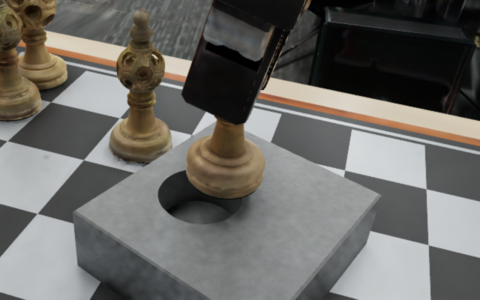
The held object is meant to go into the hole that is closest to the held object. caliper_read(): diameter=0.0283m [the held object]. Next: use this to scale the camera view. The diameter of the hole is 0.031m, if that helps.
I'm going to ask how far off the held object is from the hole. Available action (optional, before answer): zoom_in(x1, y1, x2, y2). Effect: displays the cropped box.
zoom_in(120, 90, 310, 280)
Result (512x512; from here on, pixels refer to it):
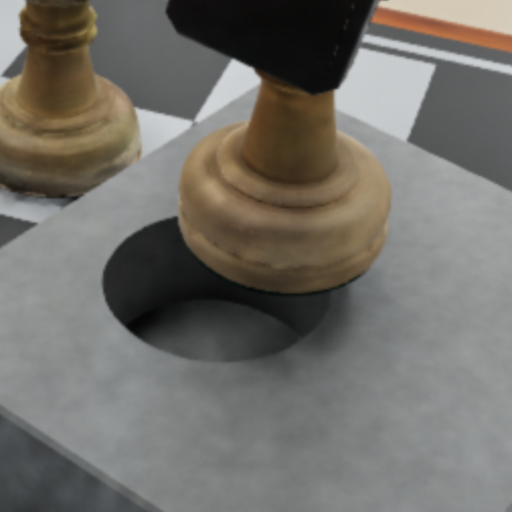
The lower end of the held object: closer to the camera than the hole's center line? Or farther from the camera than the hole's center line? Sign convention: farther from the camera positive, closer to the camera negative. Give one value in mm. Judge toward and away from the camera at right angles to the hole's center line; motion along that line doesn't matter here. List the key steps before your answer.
Bottom at [281, 230], hole at [216, 282]
Gap along the axis ≈ 8.1 mm
Pushed straight in, it lands at [276, 276]
Its miss has a component of 11.5 px farther from the camera
Scale that way ≈ 4.68 px/mm
Offset = 11.5 / 4.68 = 2.5 mm
=> 2.5
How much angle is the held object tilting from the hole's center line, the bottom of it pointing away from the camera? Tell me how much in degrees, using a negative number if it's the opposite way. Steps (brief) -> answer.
Bottom at [281, 230]
10 mm back along its center line: [288, 169]
If it were straight, that would be at [287, 170]
The difference has a component of 0.5 px farther from the camera
At about 4.43 px/mm, that's 0.5 / 4.43 = 0.1 mm
Its rear end leans asin(0.1 / 10) = 1° that way, so its bottom points closer to the camera
=> -1
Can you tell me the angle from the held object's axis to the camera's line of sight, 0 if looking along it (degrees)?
53 degrees
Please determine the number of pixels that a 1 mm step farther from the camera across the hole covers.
4.7
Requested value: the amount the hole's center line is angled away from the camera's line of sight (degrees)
50 degrees
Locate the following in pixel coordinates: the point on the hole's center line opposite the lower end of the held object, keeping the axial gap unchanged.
[219, 236]
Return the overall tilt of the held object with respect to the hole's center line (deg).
1 degree
